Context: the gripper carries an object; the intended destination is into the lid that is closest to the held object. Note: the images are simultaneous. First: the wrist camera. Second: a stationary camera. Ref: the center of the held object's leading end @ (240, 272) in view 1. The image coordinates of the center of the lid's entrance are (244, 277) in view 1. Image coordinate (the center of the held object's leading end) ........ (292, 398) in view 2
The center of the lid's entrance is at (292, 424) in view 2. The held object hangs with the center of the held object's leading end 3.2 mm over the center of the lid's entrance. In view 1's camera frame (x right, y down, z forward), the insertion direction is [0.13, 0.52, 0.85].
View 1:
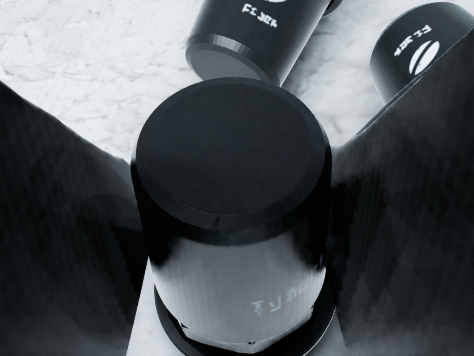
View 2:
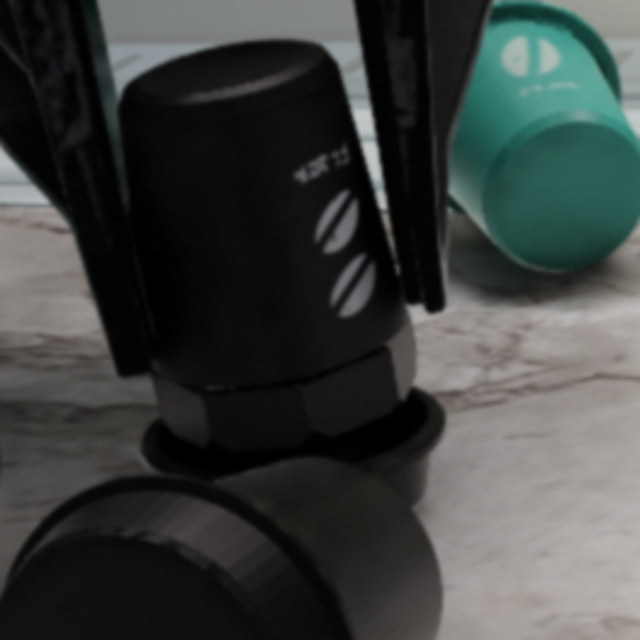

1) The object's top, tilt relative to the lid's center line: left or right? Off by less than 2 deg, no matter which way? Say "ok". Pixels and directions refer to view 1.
Right

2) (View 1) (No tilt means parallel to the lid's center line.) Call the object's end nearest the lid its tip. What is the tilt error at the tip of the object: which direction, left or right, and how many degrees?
Left, 6°

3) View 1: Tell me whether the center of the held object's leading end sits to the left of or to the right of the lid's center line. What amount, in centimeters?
0.0 cm

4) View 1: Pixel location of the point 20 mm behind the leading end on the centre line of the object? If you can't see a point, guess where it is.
(236, 223)

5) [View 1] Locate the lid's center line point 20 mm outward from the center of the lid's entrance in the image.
(229, 234)

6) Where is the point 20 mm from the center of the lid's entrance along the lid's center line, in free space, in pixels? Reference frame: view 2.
(274, 263)

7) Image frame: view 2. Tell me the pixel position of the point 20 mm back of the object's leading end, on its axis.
(259, 240)

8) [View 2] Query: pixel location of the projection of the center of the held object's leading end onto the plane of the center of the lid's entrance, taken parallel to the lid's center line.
(295, 423)

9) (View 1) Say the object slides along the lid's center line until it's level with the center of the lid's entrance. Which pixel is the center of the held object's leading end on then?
(242, 278)

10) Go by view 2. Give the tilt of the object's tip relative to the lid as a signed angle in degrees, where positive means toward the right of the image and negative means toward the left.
+5°

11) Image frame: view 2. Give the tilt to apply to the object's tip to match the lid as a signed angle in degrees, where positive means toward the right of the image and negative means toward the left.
-5°
